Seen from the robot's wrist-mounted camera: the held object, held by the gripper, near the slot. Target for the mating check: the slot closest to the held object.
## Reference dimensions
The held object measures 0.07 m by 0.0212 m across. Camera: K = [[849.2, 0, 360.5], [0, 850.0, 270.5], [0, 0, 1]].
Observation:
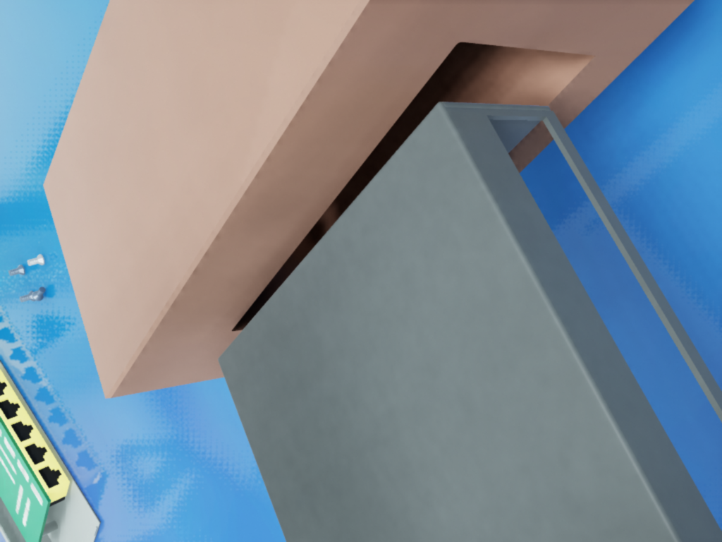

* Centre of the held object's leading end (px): (360, 248)
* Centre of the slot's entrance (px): (388, 212)
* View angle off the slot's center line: 65°

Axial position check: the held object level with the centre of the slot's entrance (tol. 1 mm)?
No
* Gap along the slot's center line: 5.6 mm
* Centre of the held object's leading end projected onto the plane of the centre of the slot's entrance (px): (347, 218)
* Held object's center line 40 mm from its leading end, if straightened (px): (468, 489)

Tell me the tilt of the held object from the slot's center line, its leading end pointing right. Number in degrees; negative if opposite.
-1

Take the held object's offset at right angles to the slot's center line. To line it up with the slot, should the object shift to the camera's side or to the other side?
the other side

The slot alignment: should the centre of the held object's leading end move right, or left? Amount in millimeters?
Right, 6.5 mm

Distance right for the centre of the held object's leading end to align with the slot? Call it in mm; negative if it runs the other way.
6.5

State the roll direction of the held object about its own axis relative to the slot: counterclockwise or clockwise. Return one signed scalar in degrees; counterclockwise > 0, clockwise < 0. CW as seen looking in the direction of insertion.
-1

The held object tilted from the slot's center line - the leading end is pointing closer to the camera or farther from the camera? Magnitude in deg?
Closer, 1°

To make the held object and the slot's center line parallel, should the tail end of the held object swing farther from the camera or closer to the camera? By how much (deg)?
Closer, 1°
